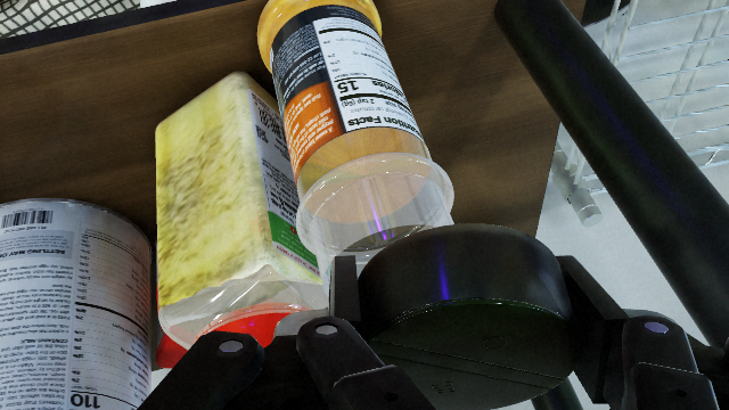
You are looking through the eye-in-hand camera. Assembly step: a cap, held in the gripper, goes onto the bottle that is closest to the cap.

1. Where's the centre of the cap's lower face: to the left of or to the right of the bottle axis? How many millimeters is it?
Right, 15 mm
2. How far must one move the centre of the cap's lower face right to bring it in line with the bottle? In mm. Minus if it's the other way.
-15
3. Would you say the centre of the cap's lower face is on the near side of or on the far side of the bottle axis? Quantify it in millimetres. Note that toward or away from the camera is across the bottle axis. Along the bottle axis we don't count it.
Near side, 15 mm
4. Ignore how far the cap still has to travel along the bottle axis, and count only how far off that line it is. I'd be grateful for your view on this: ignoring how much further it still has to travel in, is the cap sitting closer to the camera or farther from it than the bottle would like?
closer
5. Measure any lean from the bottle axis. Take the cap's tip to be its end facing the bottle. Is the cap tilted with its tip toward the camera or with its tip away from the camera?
It's tilted 6° with its tip away from the camera.
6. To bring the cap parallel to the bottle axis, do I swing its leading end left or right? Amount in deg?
Left, 11 degrees
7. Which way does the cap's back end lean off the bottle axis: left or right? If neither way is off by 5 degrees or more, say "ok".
Left
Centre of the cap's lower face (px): x=457, y=289
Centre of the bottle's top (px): x=378, y=220
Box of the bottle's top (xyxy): [303, 166, 452, 266]
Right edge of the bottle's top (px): x=452, y=194
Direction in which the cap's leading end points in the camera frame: [-0.02, -0.73, 0.68]
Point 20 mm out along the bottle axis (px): x=394, y=269
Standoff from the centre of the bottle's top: 42 mm
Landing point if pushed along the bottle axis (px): x=413, y=177
